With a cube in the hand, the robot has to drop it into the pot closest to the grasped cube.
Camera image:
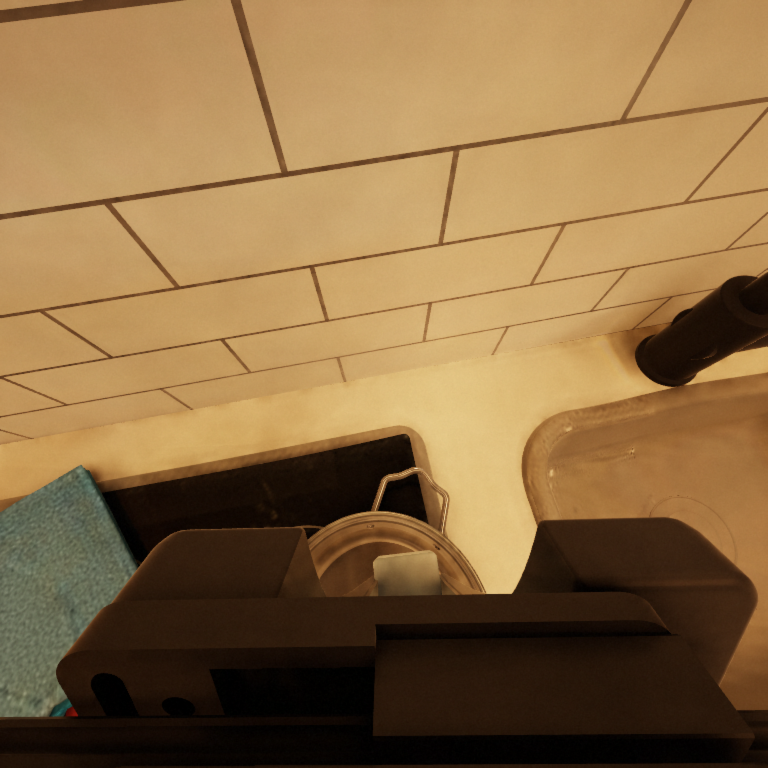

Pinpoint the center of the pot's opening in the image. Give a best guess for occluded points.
(378, 640)
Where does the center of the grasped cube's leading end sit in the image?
(407, 583)
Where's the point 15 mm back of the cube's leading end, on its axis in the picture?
(408, 589)
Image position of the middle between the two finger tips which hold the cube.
(405, 584)
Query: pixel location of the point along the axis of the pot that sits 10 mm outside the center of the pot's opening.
(377, 646)
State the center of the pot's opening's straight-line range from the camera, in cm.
18.5 cm
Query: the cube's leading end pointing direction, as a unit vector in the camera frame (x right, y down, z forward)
[0.04, 0.37, 0.93]
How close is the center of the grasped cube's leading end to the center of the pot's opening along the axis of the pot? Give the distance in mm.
Unclear when looking along the axis: roughly 0 to 11 mm. A look from the side would settle it.
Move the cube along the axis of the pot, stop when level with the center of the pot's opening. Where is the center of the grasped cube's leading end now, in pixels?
(406, 581)
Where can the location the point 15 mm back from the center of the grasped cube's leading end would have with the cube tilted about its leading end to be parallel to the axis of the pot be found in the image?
(409, 588)
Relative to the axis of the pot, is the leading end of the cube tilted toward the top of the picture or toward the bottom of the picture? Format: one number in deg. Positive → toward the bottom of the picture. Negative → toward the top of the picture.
-1
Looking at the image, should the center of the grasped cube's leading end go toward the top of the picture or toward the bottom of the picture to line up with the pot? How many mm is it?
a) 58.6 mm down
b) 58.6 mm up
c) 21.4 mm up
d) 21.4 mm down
d
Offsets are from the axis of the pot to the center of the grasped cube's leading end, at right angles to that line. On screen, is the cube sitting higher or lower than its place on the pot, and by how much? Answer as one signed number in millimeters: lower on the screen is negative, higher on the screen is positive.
+21.4 mm
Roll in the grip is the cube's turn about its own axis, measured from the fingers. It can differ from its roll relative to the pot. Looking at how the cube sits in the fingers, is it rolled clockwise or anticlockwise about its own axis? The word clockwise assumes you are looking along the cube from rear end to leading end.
anticlockwise
